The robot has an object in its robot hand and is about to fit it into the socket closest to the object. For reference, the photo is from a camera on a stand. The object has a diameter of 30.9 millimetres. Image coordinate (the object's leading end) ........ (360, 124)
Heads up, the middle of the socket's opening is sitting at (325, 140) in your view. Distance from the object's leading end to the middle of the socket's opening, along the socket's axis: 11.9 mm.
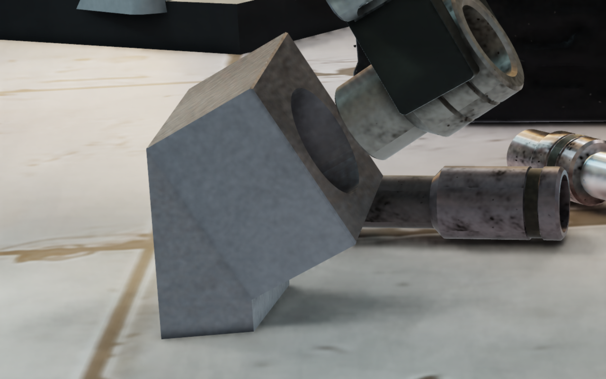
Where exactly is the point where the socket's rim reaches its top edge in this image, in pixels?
(296, 88)
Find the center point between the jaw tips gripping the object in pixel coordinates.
(456, 83)
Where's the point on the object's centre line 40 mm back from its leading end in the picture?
(482, 42)
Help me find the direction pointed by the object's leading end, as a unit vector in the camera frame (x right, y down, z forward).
[-0.77, 0.51, 0.39]
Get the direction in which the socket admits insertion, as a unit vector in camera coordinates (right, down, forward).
[-0.81, 0.45, 0.37]
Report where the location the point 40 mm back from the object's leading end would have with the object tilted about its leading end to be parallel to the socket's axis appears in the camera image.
(489, 52)
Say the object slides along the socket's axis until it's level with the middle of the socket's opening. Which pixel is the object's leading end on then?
(323, 144)
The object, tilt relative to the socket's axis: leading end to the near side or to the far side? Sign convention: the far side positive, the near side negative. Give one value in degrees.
1
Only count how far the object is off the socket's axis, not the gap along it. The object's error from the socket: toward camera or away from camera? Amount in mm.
Toward camera, 2.7 mm.
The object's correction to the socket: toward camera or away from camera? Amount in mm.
Away from camera, 2.7 mm.
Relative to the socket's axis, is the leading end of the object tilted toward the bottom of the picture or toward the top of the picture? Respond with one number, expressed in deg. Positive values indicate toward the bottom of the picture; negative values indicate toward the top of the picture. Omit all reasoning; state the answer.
4
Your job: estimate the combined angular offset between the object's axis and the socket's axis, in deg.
5°
